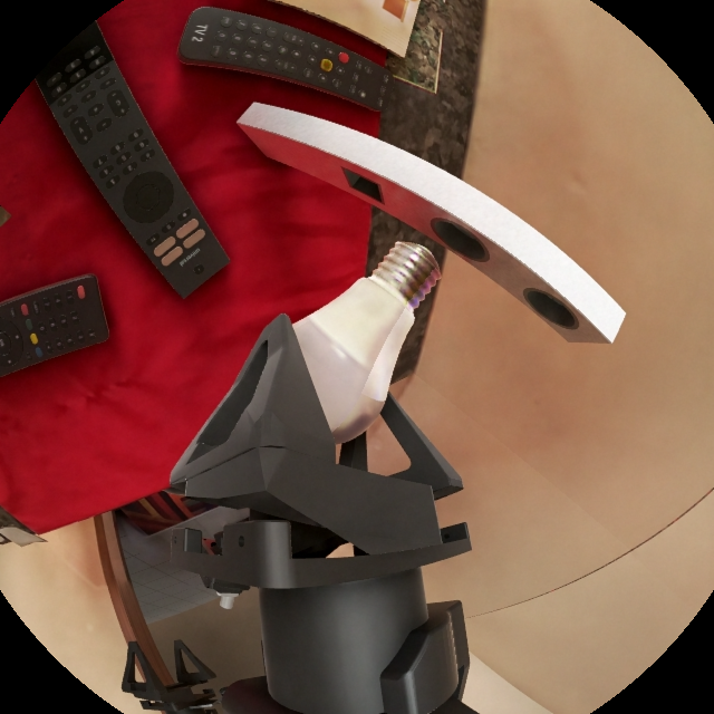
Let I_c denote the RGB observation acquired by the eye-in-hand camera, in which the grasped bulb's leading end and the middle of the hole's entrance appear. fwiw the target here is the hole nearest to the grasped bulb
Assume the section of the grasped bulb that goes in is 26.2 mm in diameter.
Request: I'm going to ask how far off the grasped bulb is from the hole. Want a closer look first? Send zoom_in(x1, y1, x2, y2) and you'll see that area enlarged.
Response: zoom_in(230, 110, 560, 440)
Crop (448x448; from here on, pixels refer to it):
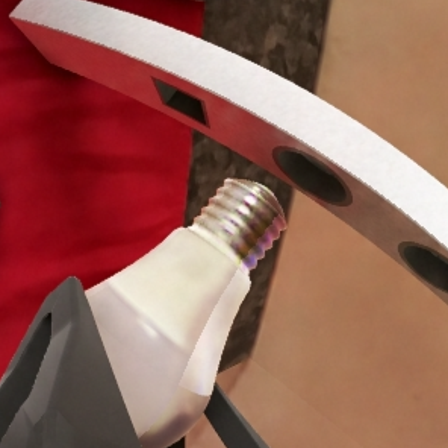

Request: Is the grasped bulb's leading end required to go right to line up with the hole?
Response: Yes

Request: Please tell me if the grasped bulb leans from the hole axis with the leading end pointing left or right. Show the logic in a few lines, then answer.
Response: Leading end at [265, 191]
50 mm back along its center line: [175, 306]
If it were straight, that would be at [183, 312]
The difference has a component of 9.7 px left
At about 2.97 px/mm, that's 9.7 / 2.97 = 3.3 mm
Its tail end leans asin(3.3 / 50) = 4° that way, so its leading end points right
So: Right
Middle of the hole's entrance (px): [311, 177]
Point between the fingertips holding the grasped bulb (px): [128, 329]
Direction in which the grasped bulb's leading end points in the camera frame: [0.61, -0.78, -0.14]
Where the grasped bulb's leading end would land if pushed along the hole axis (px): [288, 158]
